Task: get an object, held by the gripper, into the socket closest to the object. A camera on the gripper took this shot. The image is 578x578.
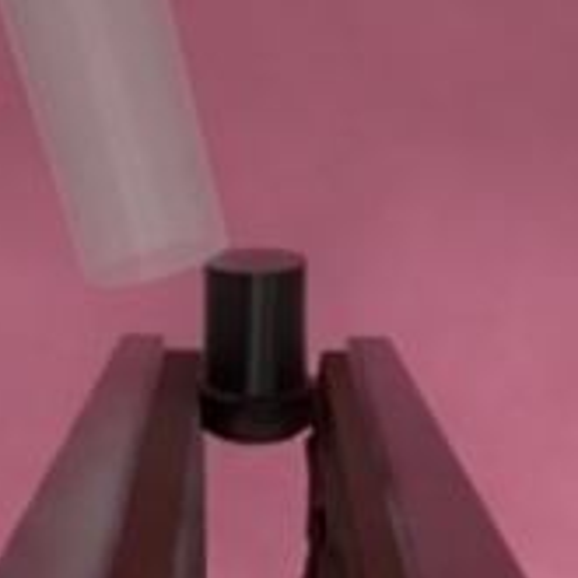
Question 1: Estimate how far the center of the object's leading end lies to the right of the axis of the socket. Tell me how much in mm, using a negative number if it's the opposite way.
6
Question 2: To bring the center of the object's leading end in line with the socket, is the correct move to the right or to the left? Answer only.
left
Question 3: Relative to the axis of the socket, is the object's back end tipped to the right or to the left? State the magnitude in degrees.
left, 13°
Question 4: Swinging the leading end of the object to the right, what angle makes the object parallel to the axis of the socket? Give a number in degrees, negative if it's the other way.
-13
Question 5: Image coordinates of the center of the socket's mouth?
(157, 261)
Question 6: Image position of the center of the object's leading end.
(254, 259)
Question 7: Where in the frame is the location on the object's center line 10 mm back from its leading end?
(255, 401)
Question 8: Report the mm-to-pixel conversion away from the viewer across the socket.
3.3
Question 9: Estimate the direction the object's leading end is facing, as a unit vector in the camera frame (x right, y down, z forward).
[-0.01, -0.88, -0.48]
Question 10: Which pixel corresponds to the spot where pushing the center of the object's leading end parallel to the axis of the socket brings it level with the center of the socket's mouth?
(249, 237)
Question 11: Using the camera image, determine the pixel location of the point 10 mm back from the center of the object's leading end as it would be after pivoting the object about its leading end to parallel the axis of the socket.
(286, 397)
